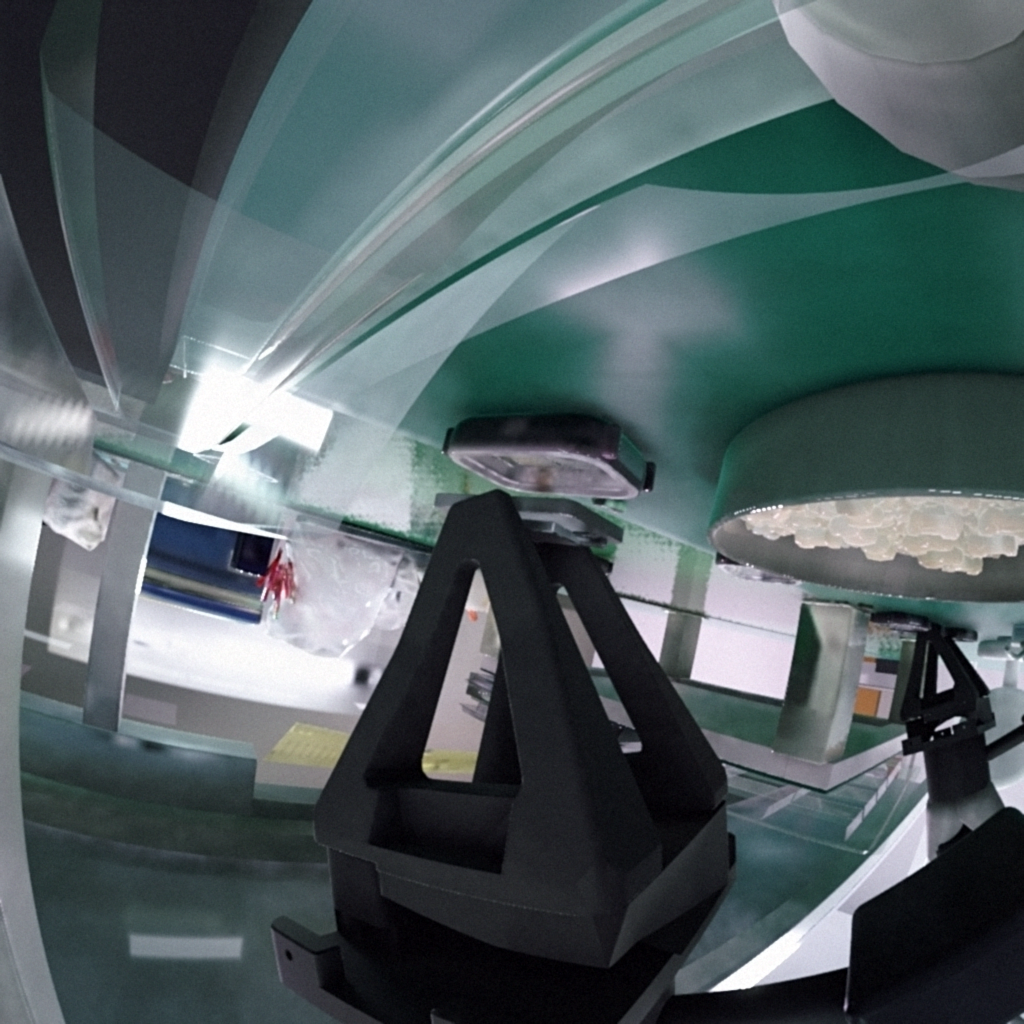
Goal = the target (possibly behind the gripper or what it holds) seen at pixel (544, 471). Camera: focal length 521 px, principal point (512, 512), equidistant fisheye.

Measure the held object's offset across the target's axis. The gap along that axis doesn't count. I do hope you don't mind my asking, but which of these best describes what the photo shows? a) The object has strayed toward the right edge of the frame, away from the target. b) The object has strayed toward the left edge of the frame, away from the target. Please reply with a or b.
b
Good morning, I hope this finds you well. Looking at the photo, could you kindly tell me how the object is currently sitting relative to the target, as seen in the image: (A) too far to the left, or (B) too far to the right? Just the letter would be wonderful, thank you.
A
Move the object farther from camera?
Yes
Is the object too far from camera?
No
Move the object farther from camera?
Yes
